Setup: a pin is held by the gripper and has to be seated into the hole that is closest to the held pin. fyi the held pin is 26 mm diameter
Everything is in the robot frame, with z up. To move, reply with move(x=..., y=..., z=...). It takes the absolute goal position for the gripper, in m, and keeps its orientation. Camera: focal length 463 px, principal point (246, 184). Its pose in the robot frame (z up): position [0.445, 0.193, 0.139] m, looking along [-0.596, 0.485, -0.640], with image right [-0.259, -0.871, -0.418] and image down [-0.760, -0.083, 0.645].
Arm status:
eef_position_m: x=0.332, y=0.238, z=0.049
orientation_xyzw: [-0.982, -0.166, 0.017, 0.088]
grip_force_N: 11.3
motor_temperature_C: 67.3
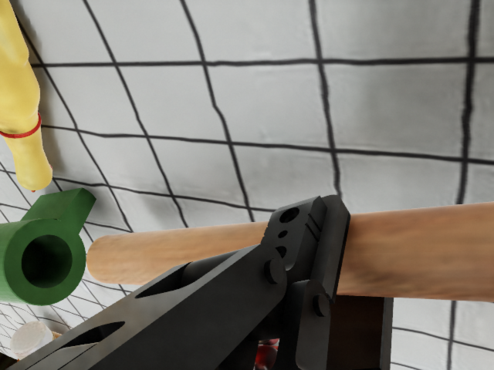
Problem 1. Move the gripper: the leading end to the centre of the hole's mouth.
move(x=0.336, y=0.271, z=0.061)
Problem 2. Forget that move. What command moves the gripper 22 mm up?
move(x=0.332, y=0.238, z=0.071)
